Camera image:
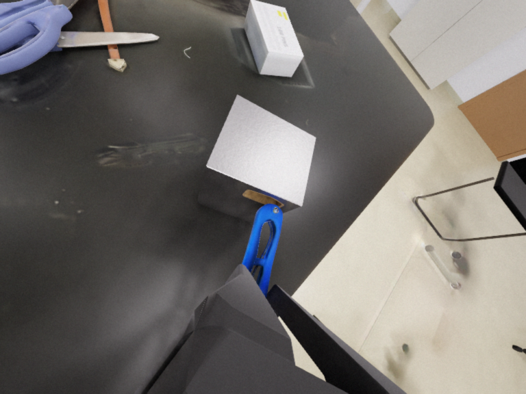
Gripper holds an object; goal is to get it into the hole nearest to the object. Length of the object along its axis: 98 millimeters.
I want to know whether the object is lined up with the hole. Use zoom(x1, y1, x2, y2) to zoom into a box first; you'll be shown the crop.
zoom(220, 180, 340, 300)
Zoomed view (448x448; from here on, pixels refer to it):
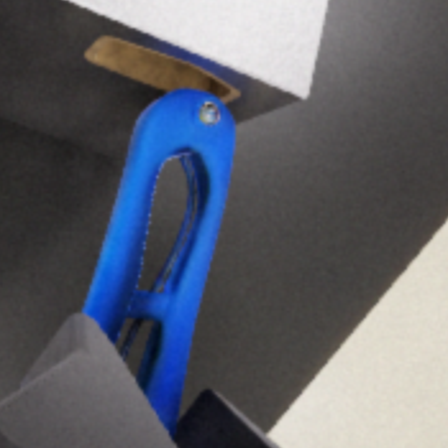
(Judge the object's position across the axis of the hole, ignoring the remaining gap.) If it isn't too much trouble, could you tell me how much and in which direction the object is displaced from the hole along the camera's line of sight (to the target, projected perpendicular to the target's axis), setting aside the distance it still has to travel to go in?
2.4 mm away from the camera
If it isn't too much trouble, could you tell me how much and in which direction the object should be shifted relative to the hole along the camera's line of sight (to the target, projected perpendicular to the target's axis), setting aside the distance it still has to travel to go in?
2.4 mm toward the camera
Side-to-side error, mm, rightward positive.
6.8 mm
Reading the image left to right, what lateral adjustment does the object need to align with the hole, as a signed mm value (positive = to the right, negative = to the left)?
-6.8 mm
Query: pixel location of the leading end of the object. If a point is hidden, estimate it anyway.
[198, 94]
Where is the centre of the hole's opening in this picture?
[164, 72]
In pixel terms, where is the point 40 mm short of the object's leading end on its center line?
[138, 320]
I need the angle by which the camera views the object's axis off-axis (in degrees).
72.0°
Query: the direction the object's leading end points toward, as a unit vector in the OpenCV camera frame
[0.26, -0.91, 0.34]
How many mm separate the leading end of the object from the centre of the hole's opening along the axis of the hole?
1.3 mm
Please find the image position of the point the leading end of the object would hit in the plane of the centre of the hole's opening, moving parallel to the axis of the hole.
[199, 87]
